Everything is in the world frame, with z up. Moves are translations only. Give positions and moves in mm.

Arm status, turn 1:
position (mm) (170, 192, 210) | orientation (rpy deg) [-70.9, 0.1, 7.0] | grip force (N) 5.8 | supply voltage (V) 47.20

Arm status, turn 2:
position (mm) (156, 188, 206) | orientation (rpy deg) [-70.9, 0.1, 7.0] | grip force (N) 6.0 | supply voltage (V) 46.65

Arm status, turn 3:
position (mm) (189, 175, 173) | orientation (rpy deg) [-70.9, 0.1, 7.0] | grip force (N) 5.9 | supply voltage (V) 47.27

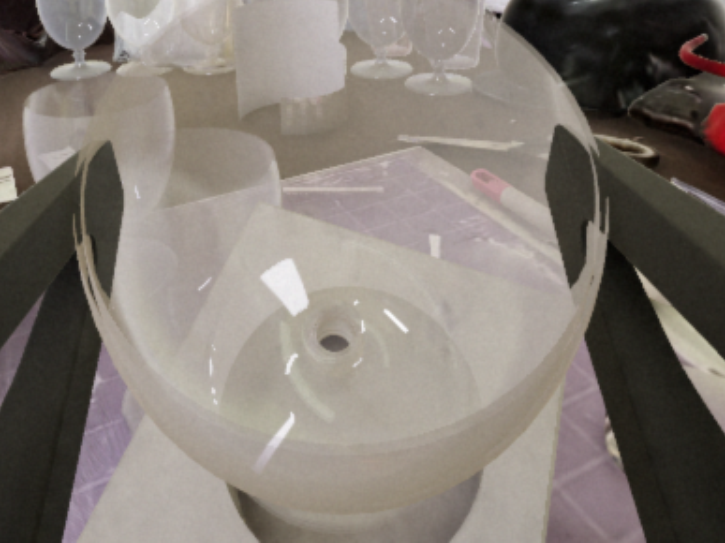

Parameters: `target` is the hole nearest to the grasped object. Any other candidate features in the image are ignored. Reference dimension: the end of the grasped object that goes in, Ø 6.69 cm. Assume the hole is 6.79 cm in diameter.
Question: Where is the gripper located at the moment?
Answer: (189, 175, 173)
